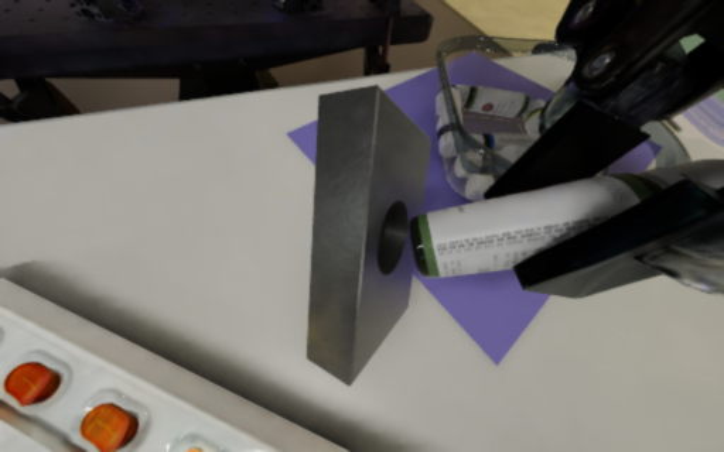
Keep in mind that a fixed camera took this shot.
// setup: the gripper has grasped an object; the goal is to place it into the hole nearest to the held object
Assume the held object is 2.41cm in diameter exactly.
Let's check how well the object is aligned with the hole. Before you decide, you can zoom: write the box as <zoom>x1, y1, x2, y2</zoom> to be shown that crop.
<zoom>310, 60, 680, 430</zoom>
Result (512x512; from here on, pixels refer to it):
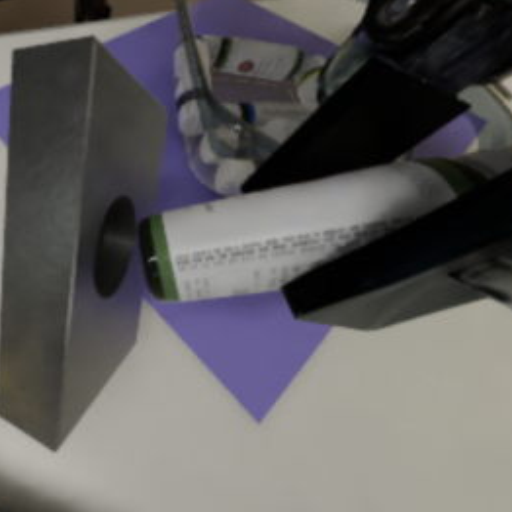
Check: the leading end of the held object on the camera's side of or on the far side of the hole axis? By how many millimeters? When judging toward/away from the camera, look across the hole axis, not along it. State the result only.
far side, 5 mm
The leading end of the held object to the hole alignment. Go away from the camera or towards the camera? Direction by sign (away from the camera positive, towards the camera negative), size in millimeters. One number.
-5
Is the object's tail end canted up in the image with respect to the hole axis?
yes
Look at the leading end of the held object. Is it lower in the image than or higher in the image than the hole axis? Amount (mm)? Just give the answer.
lower, 2 mm
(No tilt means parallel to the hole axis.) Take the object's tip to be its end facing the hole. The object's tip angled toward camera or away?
toward
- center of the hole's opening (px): (117, 247)
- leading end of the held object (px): (145, 260)
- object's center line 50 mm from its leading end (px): (370, 222)
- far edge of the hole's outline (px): (132, 251)
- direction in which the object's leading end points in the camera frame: [-0.93, 0.20, 0.31]
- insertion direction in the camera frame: [-0.86, -0.17, 0.49]
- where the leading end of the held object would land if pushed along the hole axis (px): (122, 255)
